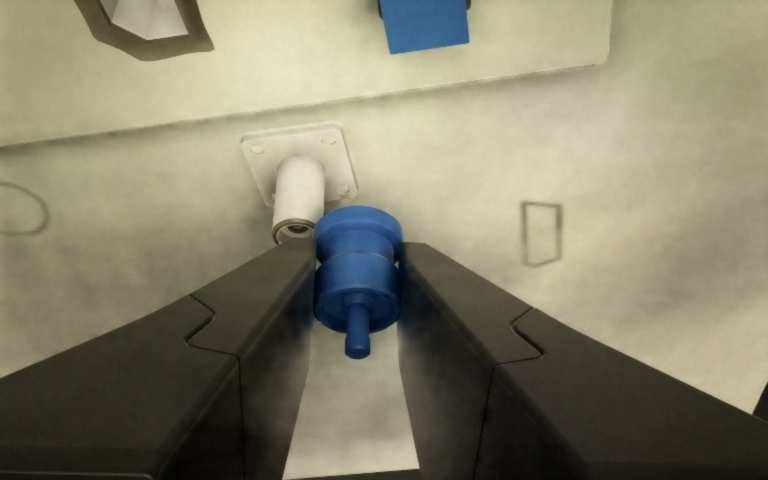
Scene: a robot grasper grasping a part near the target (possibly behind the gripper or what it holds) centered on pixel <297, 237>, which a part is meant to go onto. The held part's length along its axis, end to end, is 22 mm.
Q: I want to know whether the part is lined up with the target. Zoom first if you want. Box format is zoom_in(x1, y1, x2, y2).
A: zoom_in(250, 140, 500, 390)
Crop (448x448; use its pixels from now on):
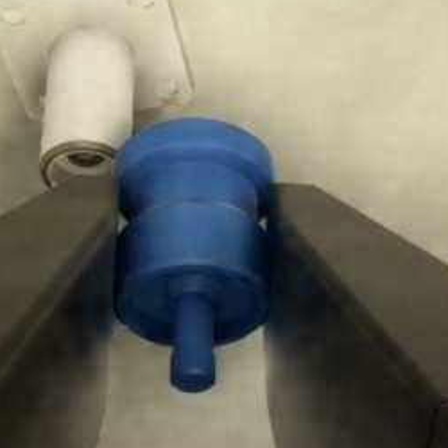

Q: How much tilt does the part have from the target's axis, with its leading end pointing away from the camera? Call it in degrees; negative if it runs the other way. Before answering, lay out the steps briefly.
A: Leading end at (193, 167)
20 mm back along its center line: (192, 359)
If it were straight, that would be at (193, 359)
The difference has a component of 0.7 px toward the camera
At about 6.52 px/mm, that's 0.7 / 6.52 = 0.1 mm
Its tail end leans asin(0.1 / 20) = 0° that way
Final answer: 0

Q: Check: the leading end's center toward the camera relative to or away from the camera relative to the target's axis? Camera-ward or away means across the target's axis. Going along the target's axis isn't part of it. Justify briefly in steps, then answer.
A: Leading end at (193, 167), target at (84, 174)
Gap along the axis ≈ 1.4 mm
Pushed straight on, it lands at (193, 155)
Its miss has a component of 22.9 px toward the camera
Scale that way ≈ 6.95 px/mm
Offset = 22.9 / 6.95 = 3.3 mm
Final answer: Toward

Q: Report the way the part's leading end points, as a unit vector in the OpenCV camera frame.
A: [-0.02, -0.78, 0.63]

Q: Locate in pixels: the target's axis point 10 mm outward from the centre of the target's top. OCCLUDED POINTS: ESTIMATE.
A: (79, 264)
